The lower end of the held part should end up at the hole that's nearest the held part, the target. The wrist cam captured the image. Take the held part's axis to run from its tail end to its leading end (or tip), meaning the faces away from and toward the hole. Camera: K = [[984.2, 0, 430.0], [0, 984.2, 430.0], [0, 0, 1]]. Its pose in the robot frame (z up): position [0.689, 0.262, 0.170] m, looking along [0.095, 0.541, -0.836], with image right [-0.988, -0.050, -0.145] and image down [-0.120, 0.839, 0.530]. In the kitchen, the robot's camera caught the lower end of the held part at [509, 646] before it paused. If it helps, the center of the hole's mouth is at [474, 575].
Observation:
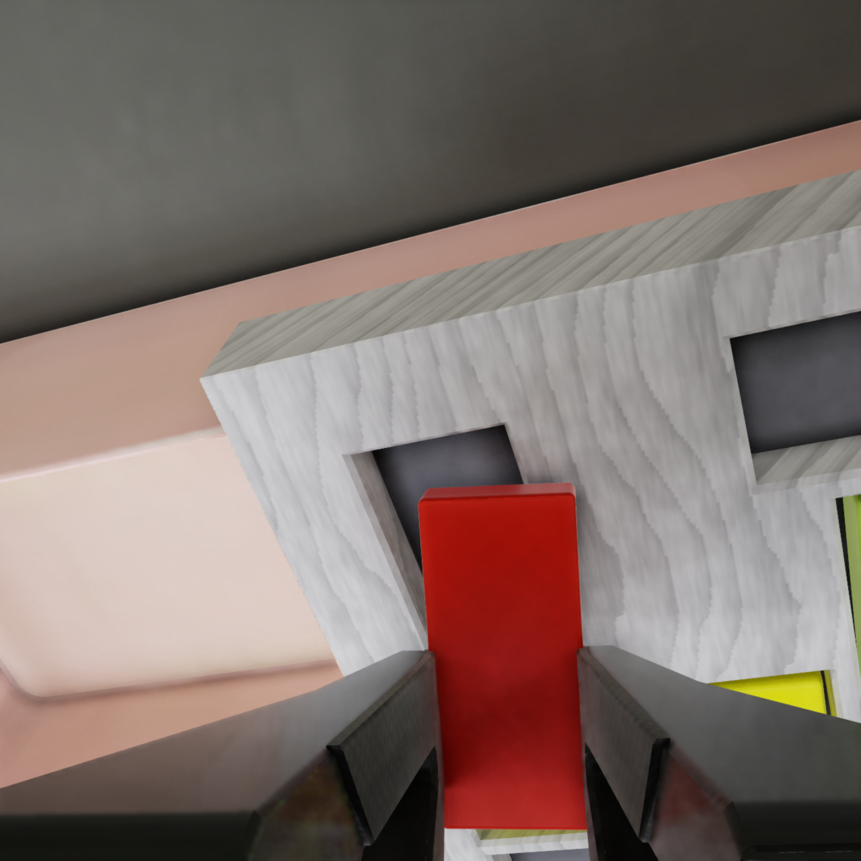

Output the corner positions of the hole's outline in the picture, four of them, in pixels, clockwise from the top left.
[345, 456], [505, 424], [590, 682], [448, 699]
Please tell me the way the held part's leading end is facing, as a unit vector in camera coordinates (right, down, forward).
[0.13, -0.15, 0.98]
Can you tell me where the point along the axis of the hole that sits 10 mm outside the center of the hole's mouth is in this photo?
[466, 625]
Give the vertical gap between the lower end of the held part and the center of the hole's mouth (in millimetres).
12 mm
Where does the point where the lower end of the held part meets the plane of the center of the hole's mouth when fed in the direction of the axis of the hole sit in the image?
[515, 586]
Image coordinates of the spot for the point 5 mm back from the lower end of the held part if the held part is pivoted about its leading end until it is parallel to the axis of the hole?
[505, 674]
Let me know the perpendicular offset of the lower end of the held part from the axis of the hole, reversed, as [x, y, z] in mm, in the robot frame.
[5.9, -0.9, 0.0]
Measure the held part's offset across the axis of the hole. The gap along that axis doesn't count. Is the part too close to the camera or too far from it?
Too far
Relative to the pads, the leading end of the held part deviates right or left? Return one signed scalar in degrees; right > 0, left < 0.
3
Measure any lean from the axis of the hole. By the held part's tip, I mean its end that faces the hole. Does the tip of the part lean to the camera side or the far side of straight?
It leans to the far side, by 23°.
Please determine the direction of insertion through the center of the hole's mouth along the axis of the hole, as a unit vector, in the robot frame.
[0.00, 0.00, -1.00]
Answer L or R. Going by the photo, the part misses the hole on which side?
R
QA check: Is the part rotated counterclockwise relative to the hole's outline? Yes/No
No
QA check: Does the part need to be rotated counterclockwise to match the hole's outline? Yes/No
Yes
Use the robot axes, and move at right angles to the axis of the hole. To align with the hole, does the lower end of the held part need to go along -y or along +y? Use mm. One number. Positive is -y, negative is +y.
1
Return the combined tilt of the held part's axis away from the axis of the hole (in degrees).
24 degrees
